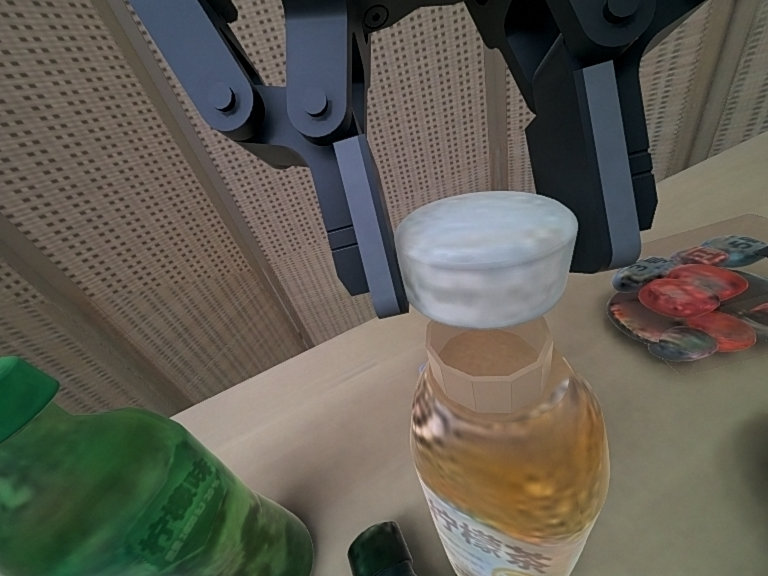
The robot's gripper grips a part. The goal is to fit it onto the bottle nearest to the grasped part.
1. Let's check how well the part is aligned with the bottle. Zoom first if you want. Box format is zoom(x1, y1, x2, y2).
zoom(340, 170, 630, 460)
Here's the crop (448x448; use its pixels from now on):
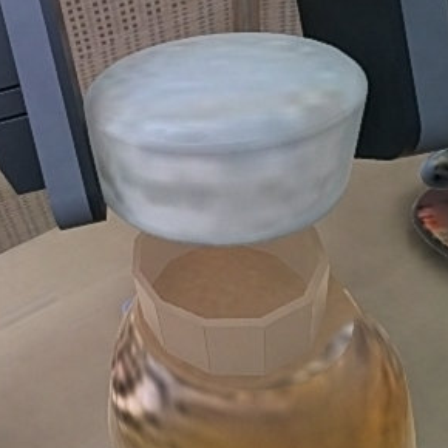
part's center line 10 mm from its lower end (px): (211, 115)
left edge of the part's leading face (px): (98, 173)

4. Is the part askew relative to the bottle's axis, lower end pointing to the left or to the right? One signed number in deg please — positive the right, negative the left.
-4.8

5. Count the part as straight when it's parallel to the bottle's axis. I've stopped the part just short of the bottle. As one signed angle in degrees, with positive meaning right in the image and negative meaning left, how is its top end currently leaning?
4.8°
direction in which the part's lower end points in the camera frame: [0.19, 0.81, 0.55]

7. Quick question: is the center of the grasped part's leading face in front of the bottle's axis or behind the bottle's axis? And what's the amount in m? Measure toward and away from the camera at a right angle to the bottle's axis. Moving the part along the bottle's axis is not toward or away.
0.004 m behind

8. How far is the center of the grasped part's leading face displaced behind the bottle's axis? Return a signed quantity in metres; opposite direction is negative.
0.004
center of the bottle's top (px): (221, 249)
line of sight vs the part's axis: 56.2°
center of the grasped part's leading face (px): (211, 168)
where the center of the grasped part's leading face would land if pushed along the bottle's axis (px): (219, 235)
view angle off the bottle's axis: 45.3°
